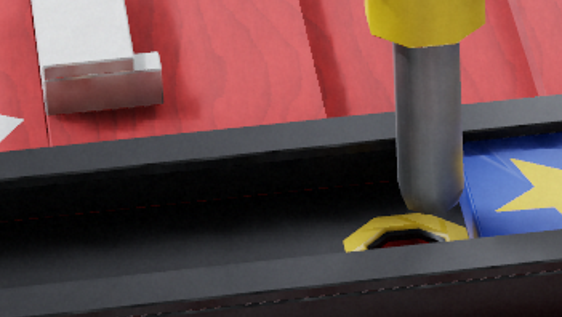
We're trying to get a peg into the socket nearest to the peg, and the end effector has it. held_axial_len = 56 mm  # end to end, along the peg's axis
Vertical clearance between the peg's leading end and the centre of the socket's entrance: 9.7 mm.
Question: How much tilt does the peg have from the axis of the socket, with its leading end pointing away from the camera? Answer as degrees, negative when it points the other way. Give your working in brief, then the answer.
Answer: If it were straight, the peg would be seen about 57° from end-on
It's seen about 58° from end-on
Its upper end leans 58 - 57 = 1° away from the camera, so its leading end points towards the camera
Final answer: -1

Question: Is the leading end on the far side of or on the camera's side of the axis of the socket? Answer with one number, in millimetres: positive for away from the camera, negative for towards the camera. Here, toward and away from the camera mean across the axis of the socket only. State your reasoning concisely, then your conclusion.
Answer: Leading end at [431, 202], socket at [408, 248]
Gap along the axis ≈ 9.7 mm
Pushed straight in, it lands at [433, 258]
Its miss has a component of 11.4 px towards the camera
Scale that way ≈ 3.83 px/mm
Offset = 11.4 / 3.83 = 3.0 mm
Final answer: -3.0

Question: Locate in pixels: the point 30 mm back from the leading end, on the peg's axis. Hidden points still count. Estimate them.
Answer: [425, 19]

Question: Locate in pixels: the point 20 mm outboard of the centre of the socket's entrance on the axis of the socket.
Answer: [403, 131]

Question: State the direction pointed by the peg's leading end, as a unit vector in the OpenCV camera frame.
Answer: [0.01, 0.86, 0.51]
